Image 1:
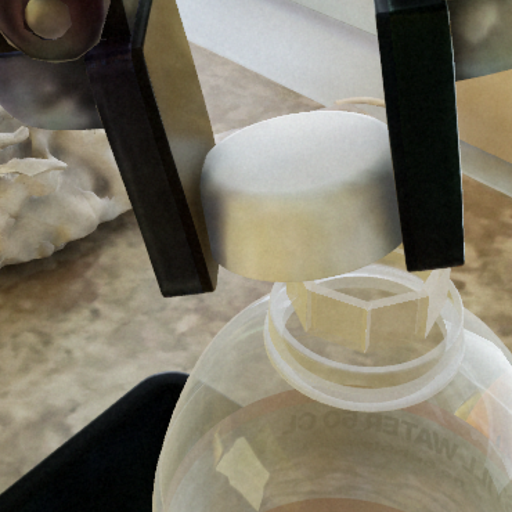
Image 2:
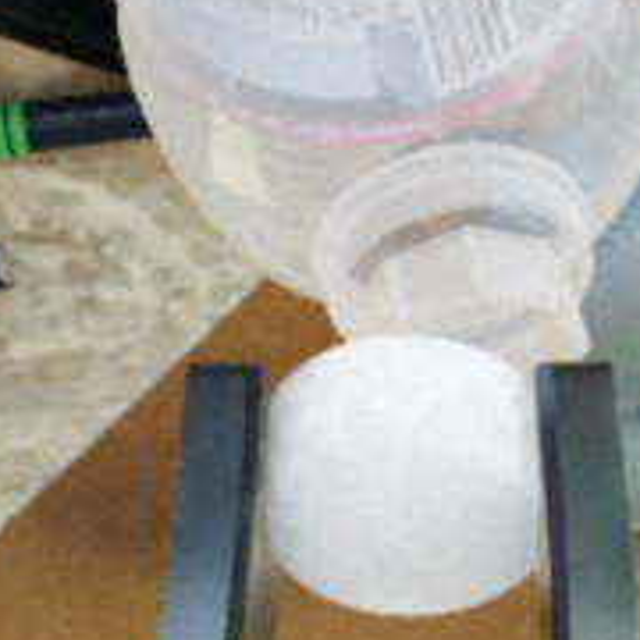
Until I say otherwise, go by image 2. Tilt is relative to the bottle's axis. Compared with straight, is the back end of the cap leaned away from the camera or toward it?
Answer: Toward the camera
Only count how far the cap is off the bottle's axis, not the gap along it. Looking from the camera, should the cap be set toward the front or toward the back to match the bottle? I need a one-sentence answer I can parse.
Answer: It should be set toward the front.
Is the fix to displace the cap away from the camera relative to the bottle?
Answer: No
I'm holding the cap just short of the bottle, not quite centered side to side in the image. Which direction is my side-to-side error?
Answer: Leftward.
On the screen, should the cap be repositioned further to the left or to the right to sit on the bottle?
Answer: It should be repositioned further to the right.
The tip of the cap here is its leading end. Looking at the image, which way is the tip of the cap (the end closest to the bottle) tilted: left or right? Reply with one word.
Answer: right
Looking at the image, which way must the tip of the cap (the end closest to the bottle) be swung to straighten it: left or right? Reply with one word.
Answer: left
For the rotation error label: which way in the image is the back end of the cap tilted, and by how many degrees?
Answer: Left, 8.4°
